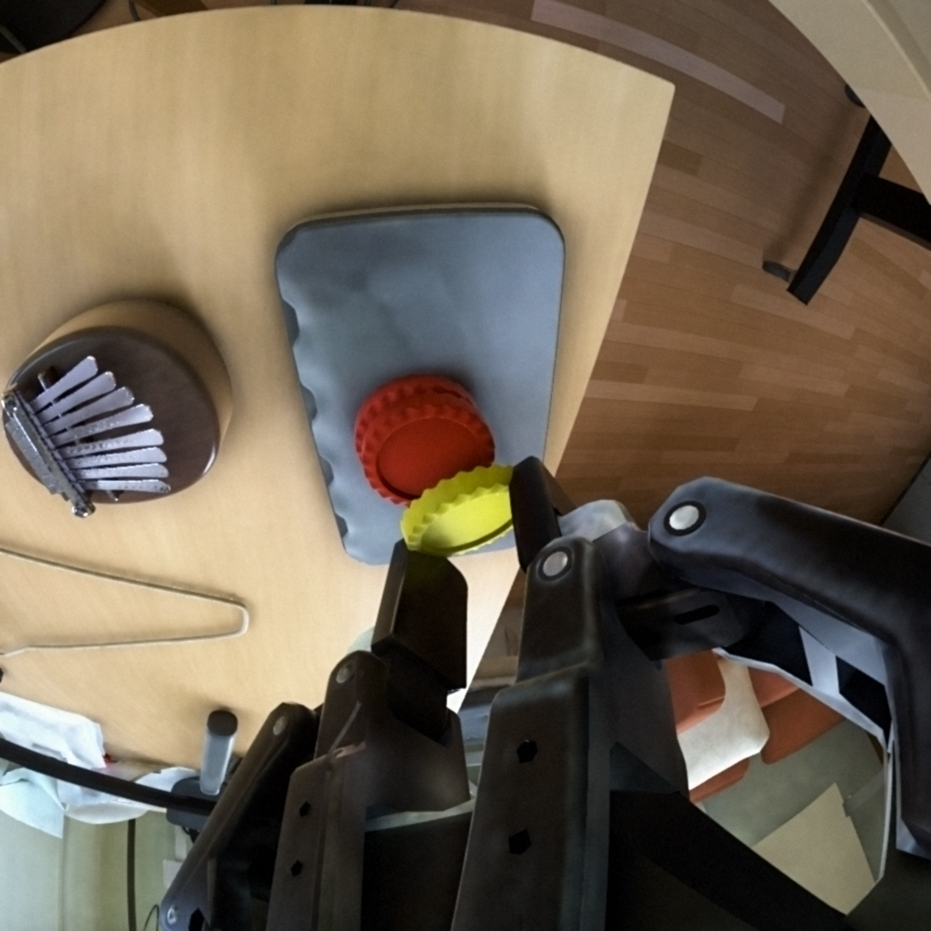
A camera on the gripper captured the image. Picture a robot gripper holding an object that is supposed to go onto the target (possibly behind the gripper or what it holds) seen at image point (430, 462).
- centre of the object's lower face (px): (464, 504)
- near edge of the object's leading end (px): (461, 469)
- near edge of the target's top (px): (416, 407)
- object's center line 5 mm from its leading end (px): (472, 522)
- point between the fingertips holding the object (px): (484, 523)
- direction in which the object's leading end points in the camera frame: [-0.36, -0.79, 0.50]
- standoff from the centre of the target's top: 8.2 mm
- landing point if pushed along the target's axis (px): (458, 481)
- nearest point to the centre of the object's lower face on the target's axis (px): (434, 486)

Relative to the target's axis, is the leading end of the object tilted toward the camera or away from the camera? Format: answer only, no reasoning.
toward

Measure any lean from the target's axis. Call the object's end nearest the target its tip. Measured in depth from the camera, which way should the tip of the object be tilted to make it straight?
Away from the camera

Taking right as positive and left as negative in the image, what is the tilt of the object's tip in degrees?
-9°

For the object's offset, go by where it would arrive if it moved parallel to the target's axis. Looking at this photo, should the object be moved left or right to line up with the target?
It should be moved left.

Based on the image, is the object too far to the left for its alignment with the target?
No

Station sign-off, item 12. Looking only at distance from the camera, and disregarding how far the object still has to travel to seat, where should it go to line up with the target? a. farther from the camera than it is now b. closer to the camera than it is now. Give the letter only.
b
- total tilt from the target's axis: 19°
